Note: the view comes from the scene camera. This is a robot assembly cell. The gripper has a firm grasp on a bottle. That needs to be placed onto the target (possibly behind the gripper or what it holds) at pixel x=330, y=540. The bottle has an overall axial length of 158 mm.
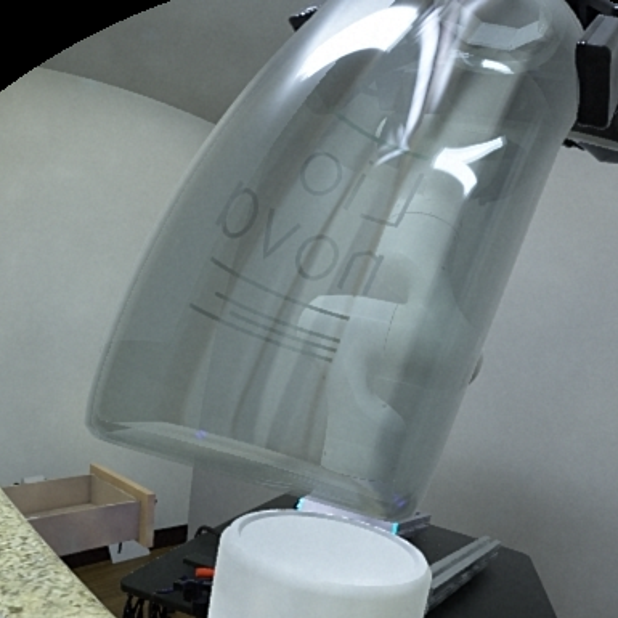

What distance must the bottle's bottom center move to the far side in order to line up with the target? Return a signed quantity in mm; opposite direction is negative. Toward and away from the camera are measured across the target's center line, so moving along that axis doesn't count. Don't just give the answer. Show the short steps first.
Bottom at (247, 473), target at (330, 540)
Gap along the axis ≈ 7.4 mm
Pushed straight on, it lands at (240, 517)
Its miss has a component of 9.3 px to the far side
Scale that way ≈ 1.93 px/mm
Offset = 9.3 / 1.93 = 4.8 mm
So: -4.8
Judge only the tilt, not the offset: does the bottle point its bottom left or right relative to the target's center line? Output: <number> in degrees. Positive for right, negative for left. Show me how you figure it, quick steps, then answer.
Bottom at (247, 473)
50 mm back along its center line: (354, 213)
If it were straight, that would be at (319, 179)
The difference has a component of 41.7 px right
At about 6.14 px/mm, that's 41.7 / 6.14 = 6.8 mm
Its back end leans asin(6.8 / 50) = 8° that way, so its bottom points left
So: -8
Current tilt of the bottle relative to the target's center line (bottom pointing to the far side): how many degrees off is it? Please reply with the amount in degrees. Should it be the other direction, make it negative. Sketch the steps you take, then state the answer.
If it were straight, the bottle would be seen about 78° from end-on
It's seen about 88° from end-on
Its back end leans 88 - 78 = 10° to the far side, so its bottom points to the near side
So: -10
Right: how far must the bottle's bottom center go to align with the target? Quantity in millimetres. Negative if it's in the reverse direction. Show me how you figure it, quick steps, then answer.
Bottom at (247, 473), target at (330, 540)
Gap along the axis ≈ 7.4 mm
Pushed straight on, it lands at (240, 517)
Its miss has a component of 92.3 px left
Scale that way ≈ 6.19 px/mm
Offset = 92.3 / 6.19 = 14.9 mm
So: +14.9
